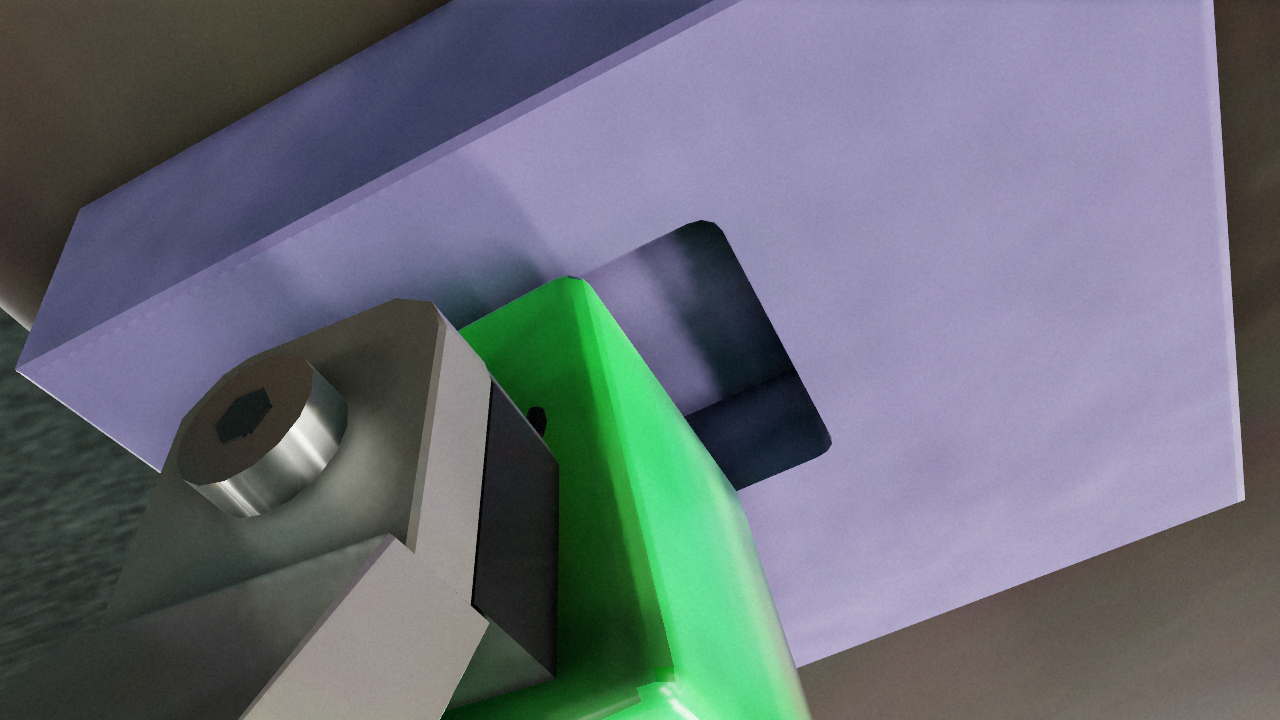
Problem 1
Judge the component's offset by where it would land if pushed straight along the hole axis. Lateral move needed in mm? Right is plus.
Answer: 10.3 mm
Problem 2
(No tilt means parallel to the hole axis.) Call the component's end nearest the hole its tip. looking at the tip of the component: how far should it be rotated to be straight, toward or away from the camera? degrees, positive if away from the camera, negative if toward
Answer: -2°
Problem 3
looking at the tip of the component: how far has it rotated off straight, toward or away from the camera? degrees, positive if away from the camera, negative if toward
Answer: +2°
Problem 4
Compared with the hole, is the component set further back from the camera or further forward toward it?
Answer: Further forward
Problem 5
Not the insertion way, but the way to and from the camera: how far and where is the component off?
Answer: 1.6 mm too close to the camera
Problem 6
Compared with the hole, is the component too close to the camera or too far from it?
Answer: Too close
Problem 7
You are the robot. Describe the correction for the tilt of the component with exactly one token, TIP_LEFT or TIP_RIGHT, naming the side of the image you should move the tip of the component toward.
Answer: TIP_RIGHT
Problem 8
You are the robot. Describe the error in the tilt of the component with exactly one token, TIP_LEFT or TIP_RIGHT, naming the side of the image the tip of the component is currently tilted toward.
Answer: TIP_LEFT
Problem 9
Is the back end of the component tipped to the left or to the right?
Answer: right
